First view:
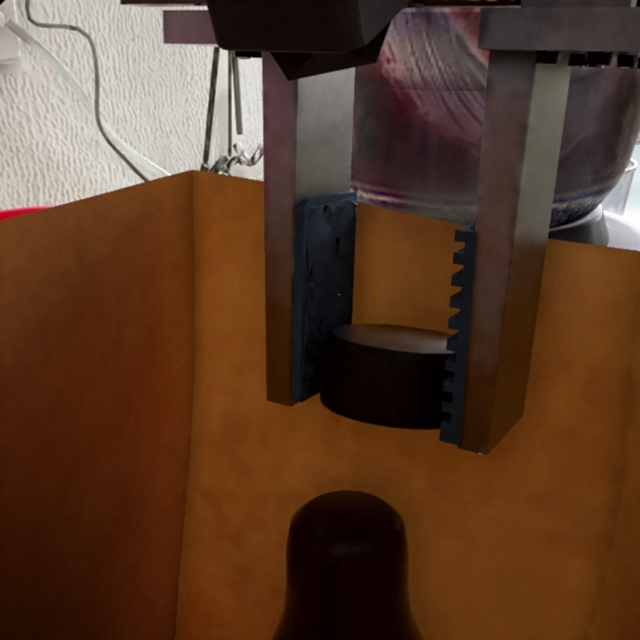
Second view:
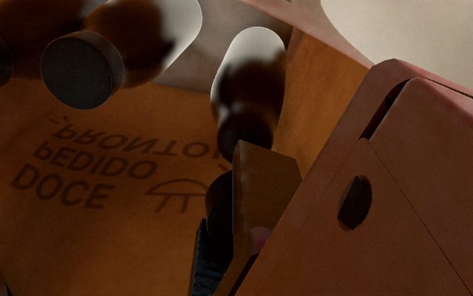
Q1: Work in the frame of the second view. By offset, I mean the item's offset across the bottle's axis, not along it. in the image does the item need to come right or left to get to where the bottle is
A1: left
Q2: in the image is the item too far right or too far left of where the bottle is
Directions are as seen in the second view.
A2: too far right
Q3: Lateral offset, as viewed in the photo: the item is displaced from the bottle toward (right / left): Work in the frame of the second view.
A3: Right
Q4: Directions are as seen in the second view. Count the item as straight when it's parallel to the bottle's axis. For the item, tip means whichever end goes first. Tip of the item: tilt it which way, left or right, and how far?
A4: 13° to the right
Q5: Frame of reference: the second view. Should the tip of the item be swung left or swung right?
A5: It should be swung right.
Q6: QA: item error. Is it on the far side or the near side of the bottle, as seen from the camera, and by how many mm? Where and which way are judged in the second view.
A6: Far side, 9.7 mm
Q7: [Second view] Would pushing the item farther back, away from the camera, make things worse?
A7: Yes
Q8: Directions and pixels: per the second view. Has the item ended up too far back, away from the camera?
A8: Yes
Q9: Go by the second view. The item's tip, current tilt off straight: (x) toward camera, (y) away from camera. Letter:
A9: x
